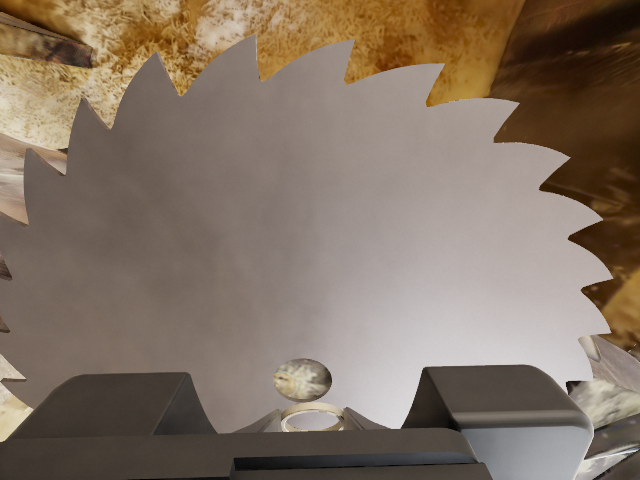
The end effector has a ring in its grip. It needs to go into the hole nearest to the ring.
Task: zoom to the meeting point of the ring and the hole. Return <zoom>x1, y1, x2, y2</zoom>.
<zoom>220, 320, 380, 480</zoom>
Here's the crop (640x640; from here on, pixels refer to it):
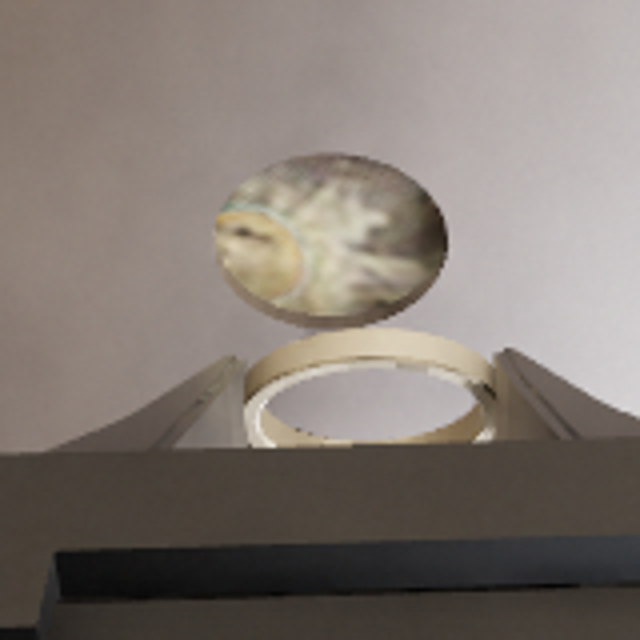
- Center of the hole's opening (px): (330, 244)
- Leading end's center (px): (370, 391)
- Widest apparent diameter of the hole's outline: 235 px
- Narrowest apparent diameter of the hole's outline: 176 px
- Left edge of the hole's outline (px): (211, 244)
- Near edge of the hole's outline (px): (332, 152)
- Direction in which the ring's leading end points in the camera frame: [-0.03, -0.60, 0.80]
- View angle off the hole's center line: 47°
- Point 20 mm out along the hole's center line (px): (325, 383)
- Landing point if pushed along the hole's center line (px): (370, 259)

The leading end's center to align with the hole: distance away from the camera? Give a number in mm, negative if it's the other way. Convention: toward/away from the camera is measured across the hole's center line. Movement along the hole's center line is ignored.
-2.4

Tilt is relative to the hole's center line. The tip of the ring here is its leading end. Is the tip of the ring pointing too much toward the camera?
Yes

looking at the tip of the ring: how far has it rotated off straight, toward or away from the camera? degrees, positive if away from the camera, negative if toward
-14°
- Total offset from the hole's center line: 5.8 mm
